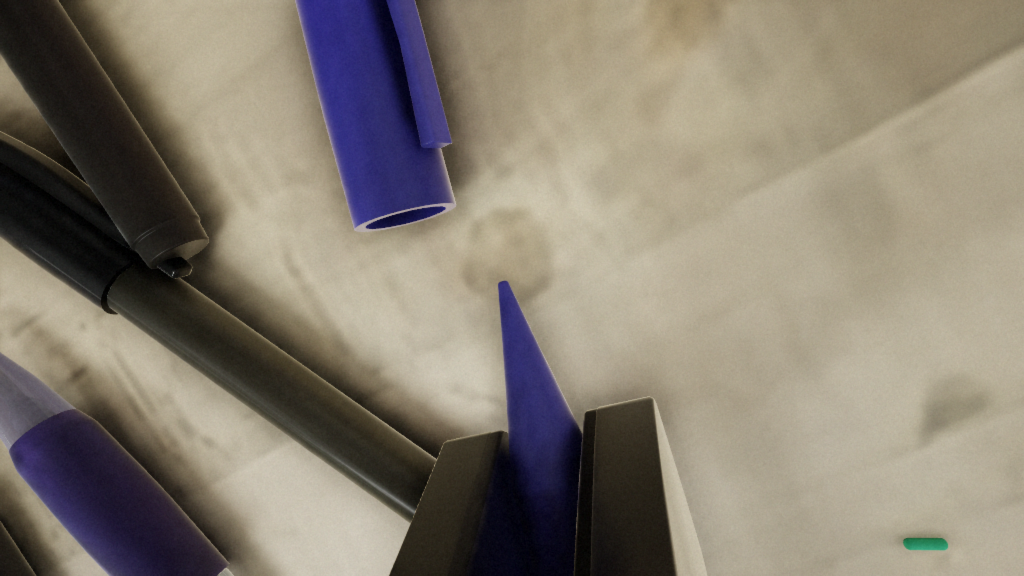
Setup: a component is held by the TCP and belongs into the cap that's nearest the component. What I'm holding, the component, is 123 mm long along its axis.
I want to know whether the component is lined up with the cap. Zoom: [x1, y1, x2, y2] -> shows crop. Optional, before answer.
[210, 30, 740, 560]
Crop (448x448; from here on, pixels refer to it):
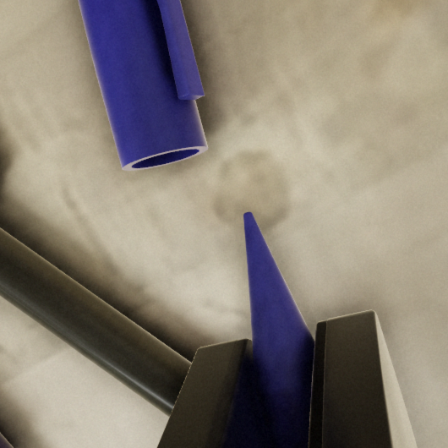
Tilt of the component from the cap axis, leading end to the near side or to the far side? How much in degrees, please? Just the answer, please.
6° to the far side
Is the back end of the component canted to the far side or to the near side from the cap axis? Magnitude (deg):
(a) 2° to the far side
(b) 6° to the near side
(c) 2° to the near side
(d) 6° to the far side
b
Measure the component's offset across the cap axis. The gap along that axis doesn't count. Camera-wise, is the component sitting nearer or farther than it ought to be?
nearer
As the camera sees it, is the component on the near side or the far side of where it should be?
the near side
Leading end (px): [247, 212]
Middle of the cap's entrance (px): [165, 158]
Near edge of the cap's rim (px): [162, 154]
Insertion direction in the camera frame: [-0.26, -0.97, -0.02]
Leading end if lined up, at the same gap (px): [184, 228]
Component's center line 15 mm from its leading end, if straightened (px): [279, 332]
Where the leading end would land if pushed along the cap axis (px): [226, 133]
